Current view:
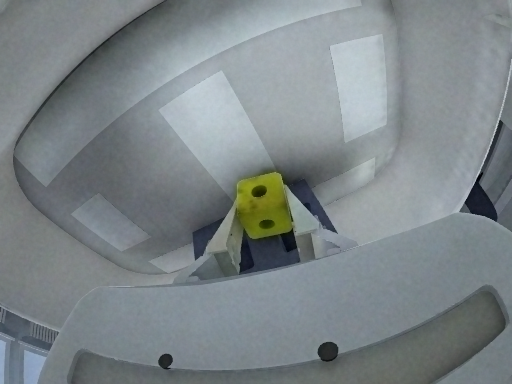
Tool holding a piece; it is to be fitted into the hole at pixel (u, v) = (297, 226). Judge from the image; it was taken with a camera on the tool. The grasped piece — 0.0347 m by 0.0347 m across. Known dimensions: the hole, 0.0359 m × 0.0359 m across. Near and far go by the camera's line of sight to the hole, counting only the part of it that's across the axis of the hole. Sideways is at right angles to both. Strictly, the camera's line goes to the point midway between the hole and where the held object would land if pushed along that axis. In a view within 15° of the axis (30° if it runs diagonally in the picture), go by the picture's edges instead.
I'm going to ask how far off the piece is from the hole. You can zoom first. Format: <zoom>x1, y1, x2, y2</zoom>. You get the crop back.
<zoom>210, 110, 390, 290</zoom>
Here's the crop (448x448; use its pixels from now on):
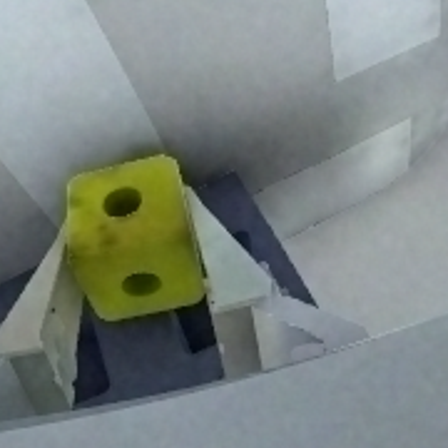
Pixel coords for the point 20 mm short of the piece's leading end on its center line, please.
(134, 234)
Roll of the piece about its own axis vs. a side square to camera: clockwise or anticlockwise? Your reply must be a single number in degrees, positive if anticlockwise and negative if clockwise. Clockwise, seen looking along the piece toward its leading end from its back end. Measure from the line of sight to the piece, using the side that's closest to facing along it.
-11
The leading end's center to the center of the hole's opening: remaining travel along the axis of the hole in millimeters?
9.1 mm
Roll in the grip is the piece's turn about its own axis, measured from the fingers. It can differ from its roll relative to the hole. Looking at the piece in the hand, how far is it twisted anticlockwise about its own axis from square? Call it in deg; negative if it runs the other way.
-2
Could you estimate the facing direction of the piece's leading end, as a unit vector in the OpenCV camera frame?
[0.26, 0.66, 0.70]
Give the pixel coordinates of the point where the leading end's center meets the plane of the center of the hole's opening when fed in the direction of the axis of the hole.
(157, 285)
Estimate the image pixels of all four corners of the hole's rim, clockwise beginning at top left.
(153, 272), (245, 227), (290, 307), (186, 357)
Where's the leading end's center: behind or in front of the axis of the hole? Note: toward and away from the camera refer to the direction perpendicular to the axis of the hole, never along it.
Behind
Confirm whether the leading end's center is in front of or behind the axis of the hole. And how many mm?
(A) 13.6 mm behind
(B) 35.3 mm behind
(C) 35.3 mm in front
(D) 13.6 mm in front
A
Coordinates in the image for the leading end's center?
(148, 271)
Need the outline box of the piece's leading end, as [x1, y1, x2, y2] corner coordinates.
[97, 222, 207, 325]
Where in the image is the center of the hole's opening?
(218, 289)
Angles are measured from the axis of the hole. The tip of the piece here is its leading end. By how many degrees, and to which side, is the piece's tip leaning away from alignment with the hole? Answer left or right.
7 degrees, left
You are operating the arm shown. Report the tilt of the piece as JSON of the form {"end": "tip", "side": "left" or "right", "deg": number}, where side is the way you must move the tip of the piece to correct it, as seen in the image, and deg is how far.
{"end": "tip", "side": "right", "deg": 7}
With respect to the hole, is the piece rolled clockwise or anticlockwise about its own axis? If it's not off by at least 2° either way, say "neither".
Clockwise
